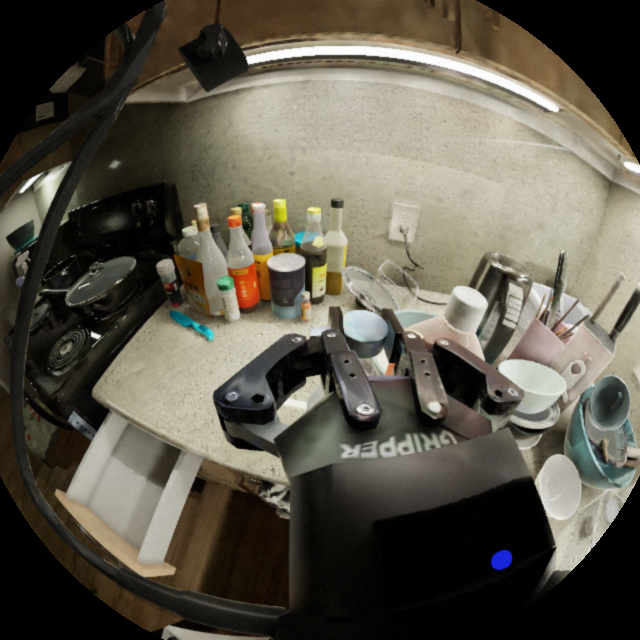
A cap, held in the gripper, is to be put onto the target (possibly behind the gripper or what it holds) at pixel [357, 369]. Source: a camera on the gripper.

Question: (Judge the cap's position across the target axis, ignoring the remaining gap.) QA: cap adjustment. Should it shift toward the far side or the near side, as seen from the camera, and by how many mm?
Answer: Near side, 1.8 mm
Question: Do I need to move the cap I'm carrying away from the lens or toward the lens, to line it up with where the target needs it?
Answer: I need to move it toward the lens.
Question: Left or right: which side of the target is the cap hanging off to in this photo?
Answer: left
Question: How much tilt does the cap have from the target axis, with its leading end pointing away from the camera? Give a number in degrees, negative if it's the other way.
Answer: -1
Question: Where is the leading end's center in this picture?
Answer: (360, 340)
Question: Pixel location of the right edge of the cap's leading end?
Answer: (384, 345)
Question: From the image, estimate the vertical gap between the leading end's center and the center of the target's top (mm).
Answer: 28.4 mm
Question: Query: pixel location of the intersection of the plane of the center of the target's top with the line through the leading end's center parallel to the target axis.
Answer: (355, 367)
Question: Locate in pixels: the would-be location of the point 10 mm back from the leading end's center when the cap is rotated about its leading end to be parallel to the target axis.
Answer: (362, 329)
